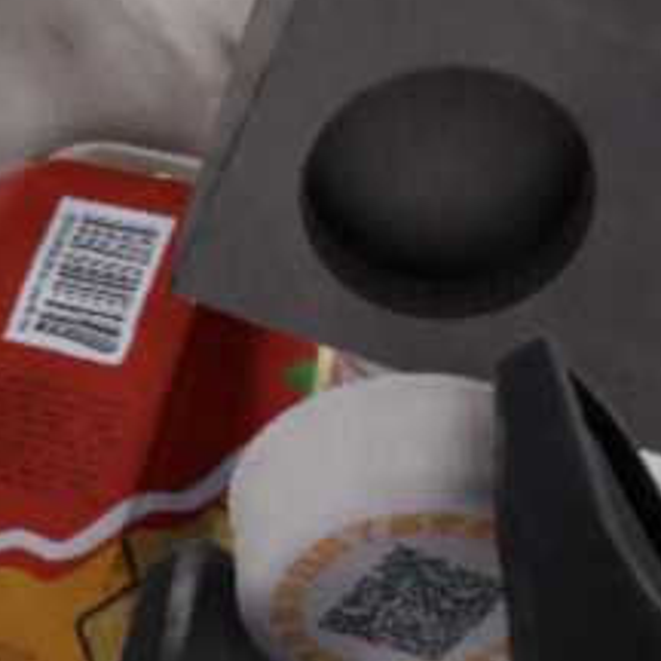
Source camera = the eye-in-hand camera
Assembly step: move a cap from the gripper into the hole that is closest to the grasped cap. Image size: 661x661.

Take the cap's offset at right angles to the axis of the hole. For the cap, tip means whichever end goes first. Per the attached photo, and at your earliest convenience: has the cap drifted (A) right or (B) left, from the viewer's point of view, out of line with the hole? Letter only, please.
B
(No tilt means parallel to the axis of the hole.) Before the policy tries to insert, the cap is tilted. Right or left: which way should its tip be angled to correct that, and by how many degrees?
Right, 3.6 degrees
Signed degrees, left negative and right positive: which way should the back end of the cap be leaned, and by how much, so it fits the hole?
-3.6°
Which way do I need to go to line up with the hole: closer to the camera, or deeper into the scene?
Closer to the camera.
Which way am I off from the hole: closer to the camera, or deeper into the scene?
Deeper into the scene.
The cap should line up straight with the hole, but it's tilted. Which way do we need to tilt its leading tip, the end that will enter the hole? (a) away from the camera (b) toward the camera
a
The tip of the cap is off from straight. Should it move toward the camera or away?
away
